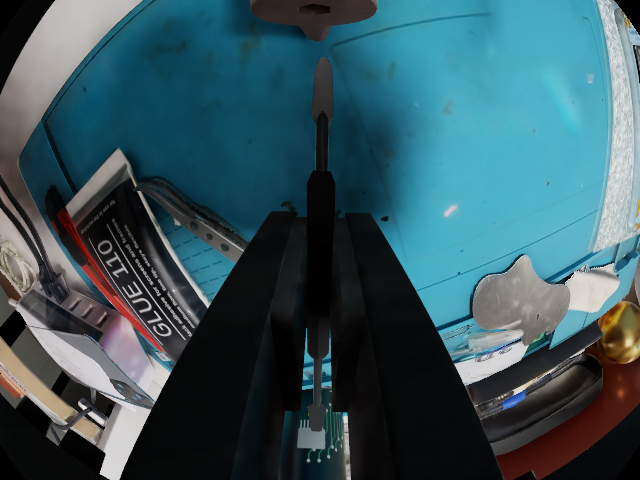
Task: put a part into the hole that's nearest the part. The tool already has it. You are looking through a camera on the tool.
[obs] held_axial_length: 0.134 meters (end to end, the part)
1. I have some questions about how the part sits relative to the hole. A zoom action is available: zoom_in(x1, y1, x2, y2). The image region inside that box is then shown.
zoom_in(210, 0, 430, 220)
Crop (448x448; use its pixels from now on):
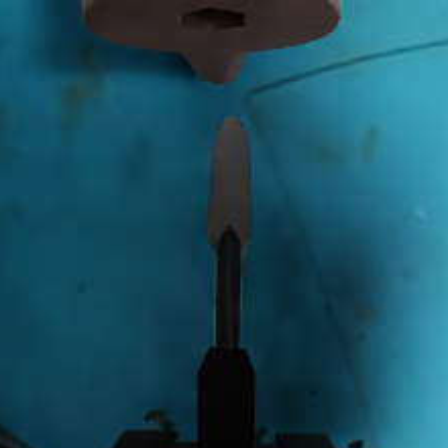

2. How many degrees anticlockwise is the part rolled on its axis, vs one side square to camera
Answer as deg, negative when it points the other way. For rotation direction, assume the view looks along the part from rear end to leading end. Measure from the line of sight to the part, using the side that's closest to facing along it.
1

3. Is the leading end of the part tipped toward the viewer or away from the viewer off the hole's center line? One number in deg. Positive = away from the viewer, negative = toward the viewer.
11

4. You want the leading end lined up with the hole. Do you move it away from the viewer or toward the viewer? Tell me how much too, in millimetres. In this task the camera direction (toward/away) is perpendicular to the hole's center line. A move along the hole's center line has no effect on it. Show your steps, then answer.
Leading end at (231,115), hole at (211,19)
Gap along the axis ≈ 12.6 mm
Pushed straight in, it lands at (232,21)
Its miss has a component of 1.1 px away from the viewer
Scale that way ≈ 2.74 px/mm
Offset = 1.1 / 2.74 = 0.4 mm
Answer: toward, 0.4 mm

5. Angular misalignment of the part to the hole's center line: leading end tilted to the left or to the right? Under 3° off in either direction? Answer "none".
none

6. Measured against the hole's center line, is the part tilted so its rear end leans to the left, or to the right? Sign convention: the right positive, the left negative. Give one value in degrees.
-1
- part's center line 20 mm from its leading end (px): (228,278)
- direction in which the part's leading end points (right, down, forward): [0.02, -0.95, -0.32]
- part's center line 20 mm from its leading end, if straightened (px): (230,277)
